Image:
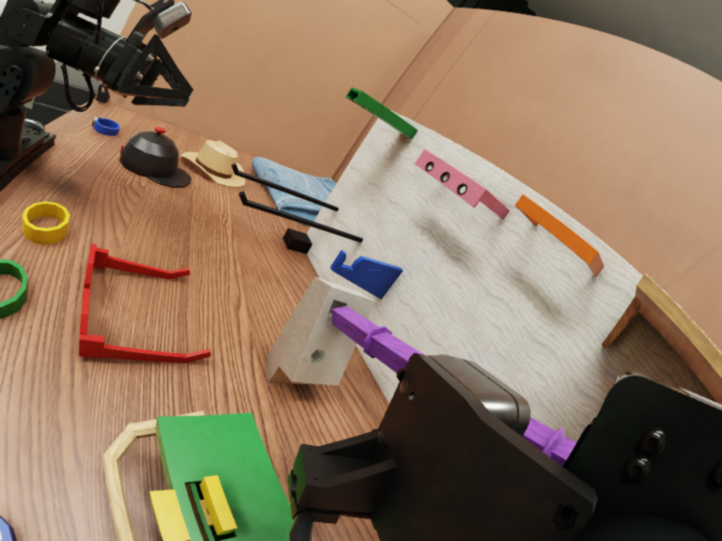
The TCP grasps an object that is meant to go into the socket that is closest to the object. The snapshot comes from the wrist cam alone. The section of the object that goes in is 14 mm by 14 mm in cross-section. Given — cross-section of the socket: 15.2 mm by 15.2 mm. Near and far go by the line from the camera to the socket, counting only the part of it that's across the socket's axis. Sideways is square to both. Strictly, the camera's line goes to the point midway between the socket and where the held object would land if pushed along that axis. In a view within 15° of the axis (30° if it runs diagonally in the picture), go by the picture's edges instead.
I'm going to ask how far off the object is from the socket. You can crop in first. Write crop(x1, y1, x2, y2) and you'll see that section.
crop(300, 260, 400, 360)
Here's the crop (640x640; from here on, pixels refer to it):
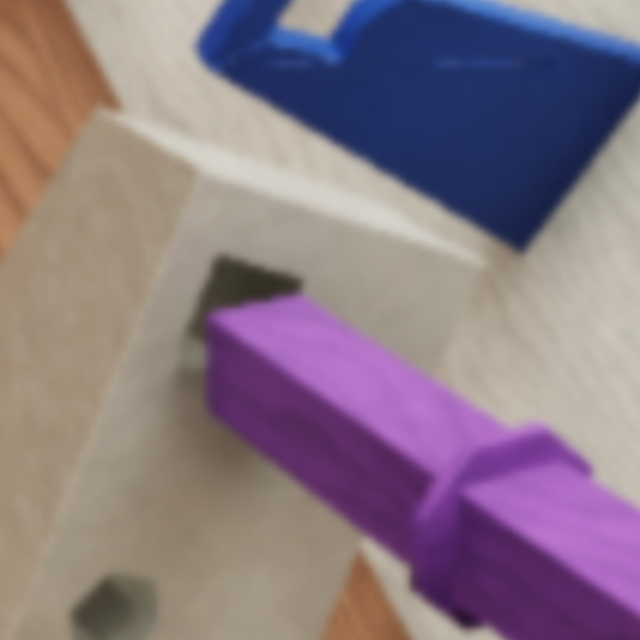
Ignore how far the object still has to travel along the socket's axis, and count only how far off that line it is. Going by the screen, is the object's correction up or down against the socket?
The correction is up on the screen.
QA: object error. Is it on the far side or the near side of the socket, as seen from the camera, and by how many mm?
Far side, 2.3 mm
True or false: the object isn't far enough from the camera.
False
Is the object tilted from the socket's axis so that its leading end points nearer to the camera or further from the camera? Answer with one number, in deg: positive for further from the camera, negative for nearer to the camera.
4
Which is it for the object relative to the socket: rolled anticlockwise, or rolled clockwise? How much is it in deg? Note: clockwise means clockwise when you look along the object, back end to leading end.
Anticlockwise, 26°
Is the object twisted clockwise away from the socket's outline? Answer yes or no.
No
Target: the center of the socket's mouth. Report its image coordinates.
[239, 320]
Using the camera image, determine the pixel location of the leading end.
[253, 353]
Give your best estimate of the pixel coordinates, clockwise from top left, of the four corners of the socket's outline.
[217, 253], [304, 279], [260, 383], [172, 361]
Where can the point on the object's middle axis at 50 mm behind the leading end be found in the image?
[476, 509]
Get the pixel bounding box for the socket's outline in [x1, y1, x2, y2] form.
[172, 253, 304, 383]
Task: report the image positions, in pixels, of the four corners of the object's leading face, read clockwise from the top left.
[205, 313], [300, 293], [299, 391], [206, 413]
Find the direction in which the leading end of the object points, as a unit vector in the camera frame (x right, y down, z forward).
[-0.55, -0.24, 0.80]
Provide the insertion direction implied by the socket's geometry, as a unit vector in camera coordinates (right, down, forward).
[-0.59, -0.27, 0.76]
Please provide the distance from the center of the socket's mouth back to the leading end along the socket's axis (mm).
3.3 mm
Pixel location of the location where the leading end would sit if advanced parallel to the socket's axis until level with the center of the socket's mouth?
[240, 343]
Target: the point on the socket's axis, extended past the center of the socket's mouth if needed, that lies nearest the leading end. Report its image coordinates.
[253, 329]
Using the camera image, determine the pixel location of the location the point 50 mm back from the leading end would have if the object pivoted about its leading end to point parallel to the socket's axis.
[496, 519]
